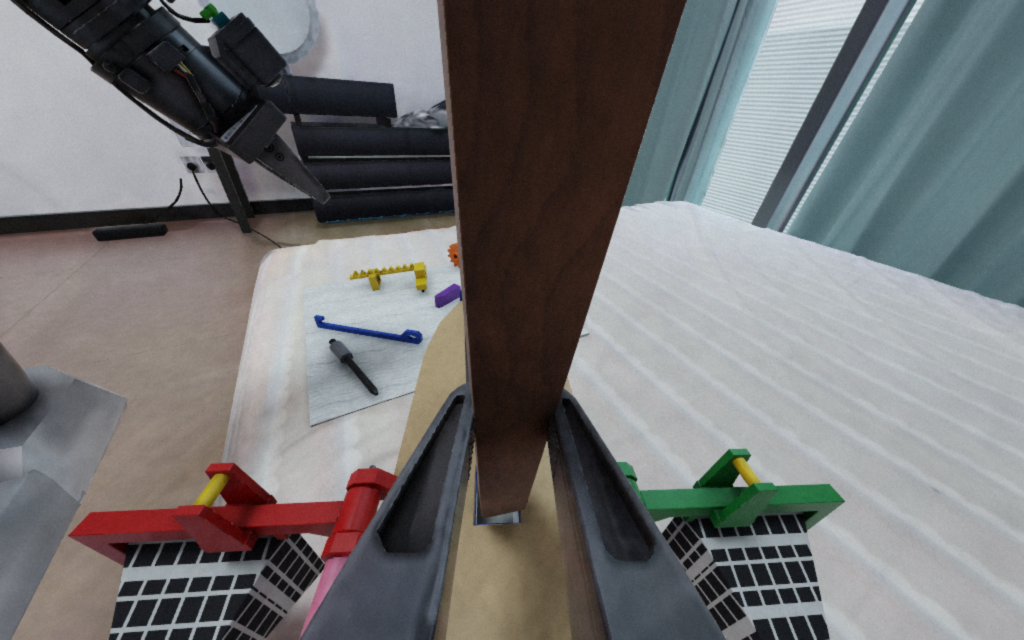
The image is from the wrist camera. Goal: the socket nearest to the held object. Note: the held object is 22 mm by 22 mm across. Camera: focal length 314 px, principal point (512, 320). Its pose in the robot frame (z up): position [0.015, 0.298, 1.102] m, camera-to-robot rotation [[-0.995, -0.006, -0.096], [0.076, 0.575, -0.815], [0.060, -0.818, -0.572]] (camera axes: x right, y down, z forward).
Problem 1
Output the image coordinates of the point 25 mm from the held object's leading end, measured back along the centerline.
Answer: (501, 475)

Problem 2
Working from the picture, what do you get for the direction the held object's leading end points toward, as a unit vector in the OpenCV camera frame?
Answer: [-0.05, 0.69, 0.72]

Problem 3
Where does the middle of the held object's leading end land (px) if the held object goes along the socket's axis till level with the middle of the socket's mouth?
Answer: (499, 498)

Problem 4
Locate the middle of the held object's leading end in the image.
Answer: (500, 491)

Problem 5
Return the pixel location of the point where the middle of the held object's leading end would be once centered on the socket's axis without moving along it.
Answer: (497, 484)

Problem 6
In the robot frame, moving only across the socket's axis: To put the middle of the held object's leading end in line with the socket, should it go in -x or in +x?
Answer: +x

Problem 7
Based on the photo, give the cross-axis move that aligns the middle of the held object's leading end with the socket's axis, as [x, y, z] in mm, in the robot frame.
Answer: [1.2, -3.5, 0.0]

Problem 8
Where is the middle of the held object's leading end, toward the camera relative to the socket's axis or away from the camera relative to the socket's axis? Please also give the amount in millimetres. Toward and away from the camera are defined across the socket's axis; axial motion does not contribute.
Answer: 3.4 mm toward

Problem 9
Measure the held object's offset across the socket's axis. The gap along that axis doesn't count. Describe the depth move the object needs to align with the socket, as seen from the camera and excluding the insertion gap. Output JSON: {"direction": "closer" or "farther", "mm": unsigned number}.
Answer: {"direction": "farther", "mm": 3.4}

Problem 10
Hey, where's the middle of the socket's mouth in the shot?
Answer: (497, 492)

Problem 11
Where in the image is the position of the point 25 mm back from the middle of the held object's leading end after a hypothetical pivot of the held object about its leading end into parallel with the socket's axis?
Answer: (502, 464)

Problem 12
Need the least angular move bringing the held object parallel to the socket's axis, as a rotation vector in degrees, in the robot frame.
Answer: [11, -1, 0]

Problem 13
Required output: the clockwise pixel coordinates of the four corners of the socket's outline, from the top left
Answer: (475, 465), (516, 464), (521, 523), (473, 525)

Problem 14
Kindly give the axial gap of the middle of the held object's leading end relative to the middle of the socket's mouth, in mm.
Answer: 8.4

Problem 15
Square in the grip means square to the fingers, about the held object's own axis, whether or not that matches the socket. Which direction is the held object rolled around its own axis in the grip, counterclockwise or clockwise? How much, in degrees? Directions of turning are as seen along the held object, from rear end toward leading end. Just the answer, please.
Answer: 12.0° counterclockwise

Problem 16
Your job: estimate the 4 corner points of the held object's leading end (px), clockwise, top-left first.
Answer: (477, 473), (515, 466), (524, 510), (482, 519)

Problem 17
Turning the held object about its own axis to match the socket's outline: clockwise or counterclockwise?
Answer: clockwise

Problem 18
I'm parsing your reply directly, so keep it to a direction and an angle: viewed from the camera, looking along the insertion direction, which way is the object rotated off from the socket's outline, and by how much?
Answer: counterclockwise 8.4°

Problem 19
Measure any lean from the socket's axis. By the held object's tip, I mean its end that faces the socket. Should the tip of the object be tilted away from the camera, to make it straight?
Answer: No

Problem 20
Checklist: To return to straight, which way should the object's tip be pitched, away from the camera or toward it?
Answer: The tip should be pitched 11.2° toward the camera.

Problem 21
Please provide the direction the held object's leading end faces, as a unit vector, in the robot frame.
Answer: [-0.02, -0.19, -0.98]

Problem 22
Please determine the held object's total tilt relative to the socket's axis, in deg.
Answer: 11.2
